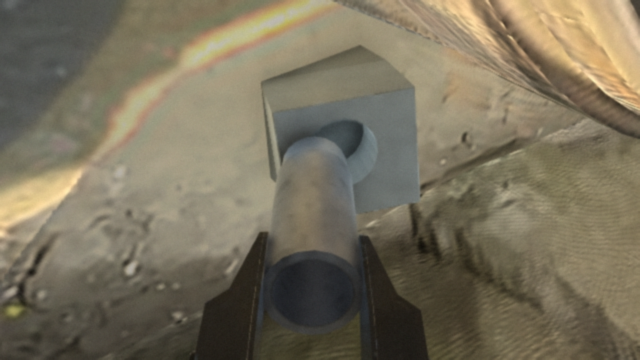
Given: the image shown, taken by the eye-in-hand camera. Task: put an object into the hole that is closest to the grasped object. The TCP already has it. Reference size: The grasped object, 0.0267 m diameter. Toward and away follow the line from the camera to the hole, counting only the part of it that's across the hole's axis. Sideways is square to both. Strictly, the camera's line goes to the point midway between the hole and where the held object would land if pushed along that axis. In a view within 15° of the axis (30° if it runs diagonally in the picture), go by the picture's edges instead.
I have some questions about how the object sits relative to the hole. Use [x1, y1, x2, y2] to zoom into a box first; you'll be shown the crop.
[210, 50, 480, 320]
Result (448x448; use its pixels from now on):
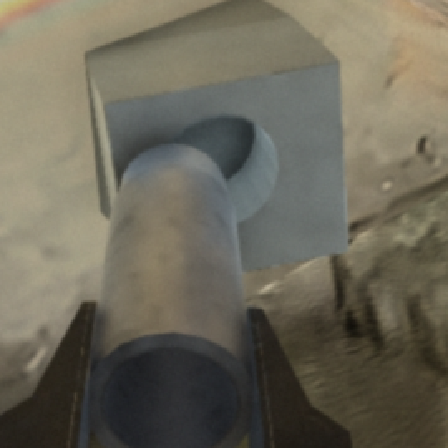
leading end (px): (173, 192)
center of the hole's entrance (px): (218, 173)
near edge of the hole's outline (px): (193, 121)
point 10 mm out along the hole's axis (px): (228, 191)
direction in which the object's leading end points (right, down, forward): [0.00, -0.45, 0.90]
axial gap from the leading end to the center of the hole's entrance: 3.7 mm
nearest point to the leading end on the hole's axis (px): (221, 179)
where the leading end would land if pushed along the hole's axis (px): (170, 186)
